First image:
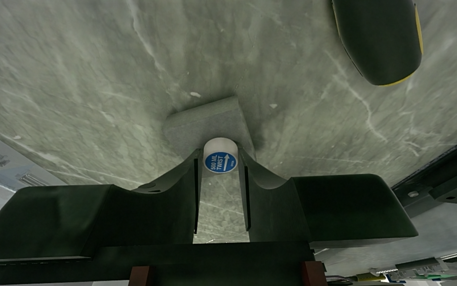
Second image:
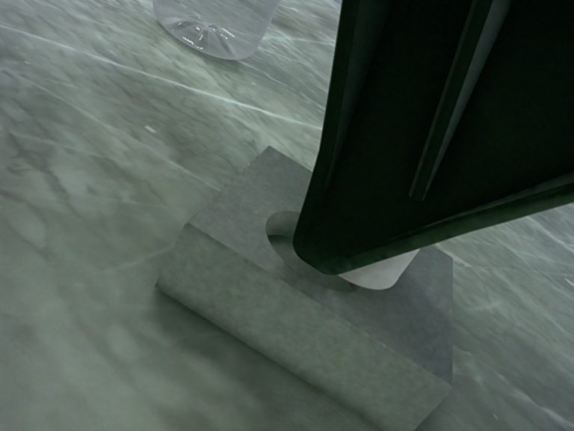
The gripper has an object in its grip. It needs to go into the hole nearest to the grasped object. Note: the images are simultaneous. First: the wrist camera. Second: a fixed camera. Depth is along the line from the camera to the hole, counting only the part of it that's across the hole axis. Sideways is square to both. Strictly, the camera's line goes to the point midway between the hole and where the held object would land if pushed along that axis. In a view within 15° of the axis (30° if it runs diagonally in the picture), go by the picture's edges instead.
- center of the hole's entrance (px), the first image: (227, 152)
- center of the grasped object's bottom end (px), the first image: (220, 150)
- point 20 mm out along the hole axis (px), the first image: (227, 169)
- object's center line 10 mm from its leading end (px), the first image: (220, 158)
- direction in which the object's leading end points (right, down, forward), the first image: [-0.02, -0.68, 0.74]
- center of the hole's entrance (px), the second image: (318, 249)
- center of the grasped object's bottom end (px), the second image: (349, 249)
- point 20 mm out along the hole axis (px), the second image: (357, 189)
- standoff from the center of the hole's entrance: 2.6 mm
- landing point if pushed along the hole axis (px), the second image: (344, 256)
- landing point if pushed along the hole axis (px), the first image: (220, 148)

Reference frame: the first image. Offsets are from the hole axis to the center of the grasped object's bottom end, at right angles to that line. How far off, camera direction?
5.4 mm too close to the camera.

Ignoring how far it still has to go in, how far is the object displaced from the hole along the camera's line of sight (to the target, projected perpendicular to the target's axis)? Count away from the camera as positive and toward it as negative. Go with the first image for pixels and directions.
-5.4 mm

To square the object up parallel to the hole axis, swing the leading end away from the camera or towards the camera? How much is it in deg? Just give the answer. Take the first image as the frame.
0 deg

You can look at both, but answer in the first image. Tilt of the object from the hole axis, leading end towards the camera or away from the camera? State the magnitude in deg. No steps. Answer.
0 deg

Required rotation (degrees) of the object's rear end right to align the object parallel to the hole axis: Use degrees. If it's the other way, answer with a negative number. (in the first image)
-1
